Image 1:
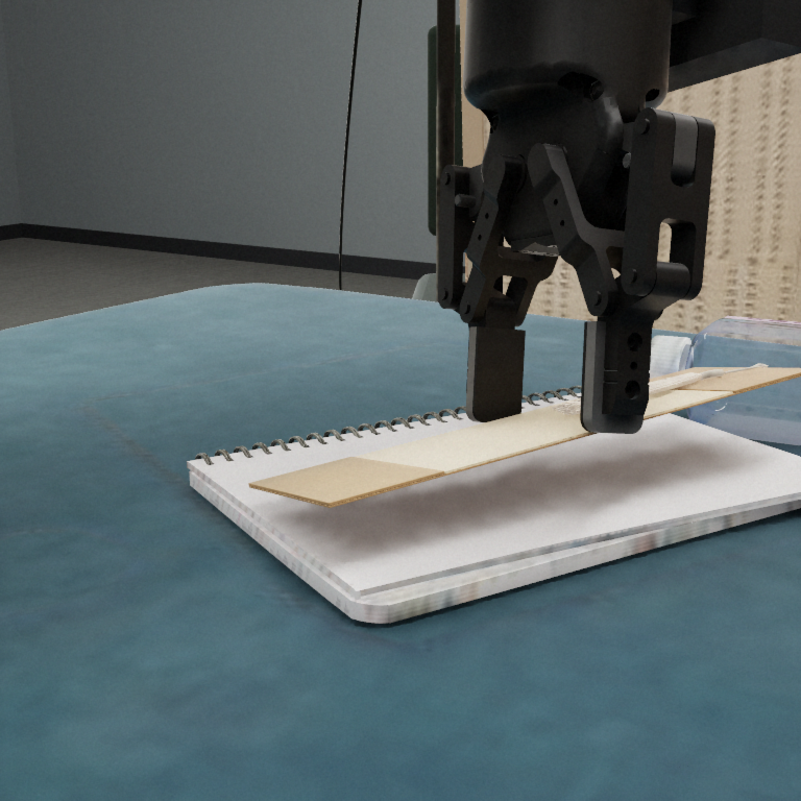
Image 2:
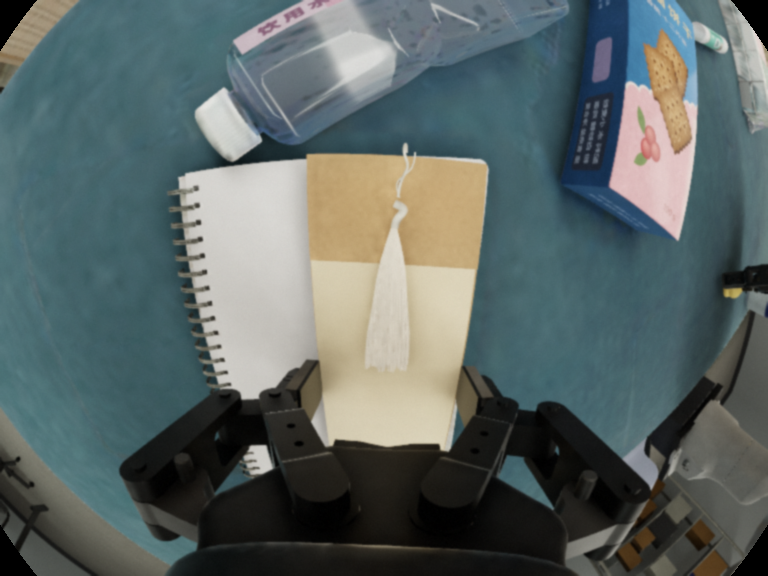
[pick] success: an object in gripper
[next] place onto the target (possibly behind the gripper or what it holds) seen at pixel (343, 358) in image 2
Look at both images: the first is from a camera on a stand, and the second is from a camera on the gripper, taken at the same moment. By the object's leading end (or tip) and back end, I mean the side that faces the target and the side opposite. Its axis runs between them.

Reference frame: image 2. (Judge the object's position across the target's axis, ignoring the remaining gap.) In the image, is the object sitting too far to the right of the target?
Yes
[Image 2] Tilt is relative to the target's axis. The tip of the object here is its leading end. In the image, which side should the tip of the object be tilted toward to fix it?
Left
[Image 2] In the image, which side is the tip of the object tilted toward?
Right
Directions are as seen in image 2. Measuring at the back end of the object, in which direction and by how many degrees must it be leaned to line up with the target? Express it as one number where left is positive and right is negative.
-13°
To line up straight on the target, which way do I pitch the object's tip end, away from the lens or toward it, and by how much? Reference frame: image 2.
Away from the lens, 2°
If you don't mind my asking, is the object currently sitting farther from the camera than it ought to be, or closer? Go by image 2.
farther
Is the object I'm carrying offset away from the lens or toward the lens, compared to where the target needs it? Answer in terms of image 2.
It's offset away from the lens.
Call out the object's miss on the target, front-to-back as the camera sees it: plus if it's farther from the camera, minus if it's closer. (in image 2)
+3.4 mm
